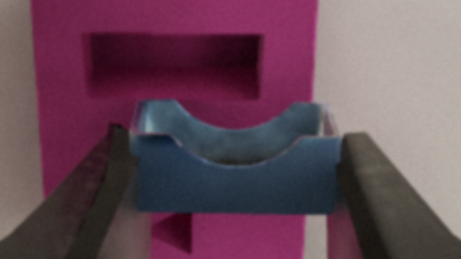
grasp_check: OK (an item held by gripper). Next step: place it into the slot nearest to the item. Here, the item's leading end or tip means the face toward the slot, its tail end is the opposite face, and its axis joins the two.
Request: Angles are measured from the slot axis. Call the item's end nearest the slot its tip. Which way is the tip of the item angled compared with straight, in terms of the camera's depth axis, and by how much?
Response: Away from the camera, 16°
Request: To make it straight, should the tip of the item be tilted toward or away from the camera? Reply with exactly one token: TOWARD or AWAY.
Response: TOWARD
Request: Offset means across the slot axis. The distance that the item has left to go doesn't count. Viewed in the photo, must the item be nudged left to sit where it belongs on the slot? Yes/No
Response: Yes
